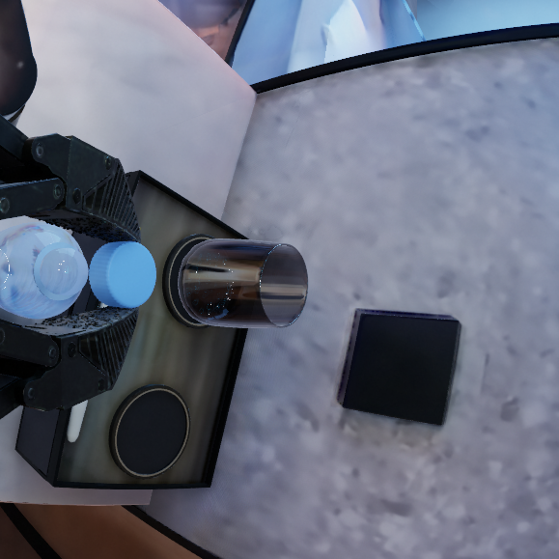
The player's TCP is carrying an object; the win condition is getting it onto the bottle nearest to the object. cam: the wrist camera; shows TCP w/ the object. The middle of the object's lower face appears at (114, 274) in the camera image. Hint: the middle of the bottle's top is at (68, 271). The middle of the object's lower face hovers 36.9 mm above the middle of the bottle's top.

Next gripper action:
Tilt the object's rear end 6.4 degrees to the near side, pivoting on its leading end. Shift the object 7 mm to the near side. Then slide it straight on.

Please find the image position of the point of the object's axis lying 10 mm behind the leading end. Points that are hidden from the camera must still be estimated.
(128, 274)

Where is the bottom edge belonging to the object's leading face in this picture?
(113, 306)

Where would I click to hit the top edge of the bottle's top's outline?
(69, 247)

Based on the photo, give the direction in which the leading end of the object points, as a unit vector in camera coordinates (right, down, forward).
[-0.84, -0.01, 0.54]

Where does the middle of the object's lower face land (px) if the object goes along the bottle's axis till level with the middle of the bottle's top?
(79, 272)

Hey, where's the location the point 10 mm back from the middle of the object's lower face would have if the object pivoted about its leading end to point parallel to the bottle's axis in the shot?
(126, 274)
